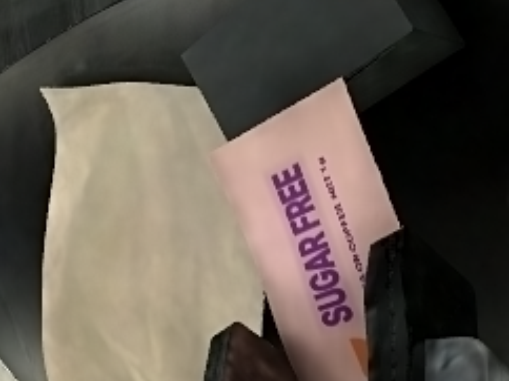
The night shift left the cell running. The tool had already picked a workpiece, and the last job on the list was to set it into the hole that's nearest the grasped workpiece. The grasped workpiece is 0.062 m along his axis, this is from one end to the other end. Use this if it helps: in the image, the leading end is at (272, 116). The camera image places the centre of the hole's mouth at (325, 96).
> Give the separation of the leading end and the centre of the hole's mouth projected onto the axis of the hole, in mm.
4 mm
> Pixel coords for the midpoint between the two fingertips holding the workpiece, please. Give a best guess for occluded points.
(333, 308)
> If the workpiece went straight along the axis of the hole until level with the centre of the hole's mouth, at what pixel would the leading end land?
(261, 97)
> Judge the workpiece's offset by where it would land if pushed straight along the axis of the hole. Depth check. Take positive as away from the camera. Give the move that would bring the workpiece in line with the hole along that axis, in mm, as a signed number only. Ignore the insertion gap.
+25
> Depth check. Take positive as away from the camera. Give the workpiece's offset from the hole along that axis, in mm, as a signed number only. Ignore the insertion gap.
-25
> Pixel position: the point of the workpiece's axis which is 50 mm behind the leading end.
(360, 349)
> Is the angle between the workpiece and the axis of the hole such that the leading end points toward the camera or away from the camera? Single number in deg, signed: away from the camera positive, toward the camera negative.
2
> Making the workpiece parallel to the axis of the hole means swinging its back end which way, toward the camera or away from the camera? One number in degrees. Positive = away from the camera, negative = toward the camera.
2
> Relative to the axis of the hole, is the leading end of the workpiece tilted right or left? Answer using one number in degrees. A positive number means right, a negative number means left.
7
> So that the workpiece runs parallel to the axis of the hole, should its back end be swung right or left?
Right
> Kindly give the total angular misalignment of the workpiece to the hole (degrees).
8°
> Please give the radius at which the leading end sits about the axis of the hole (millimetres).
28 mm
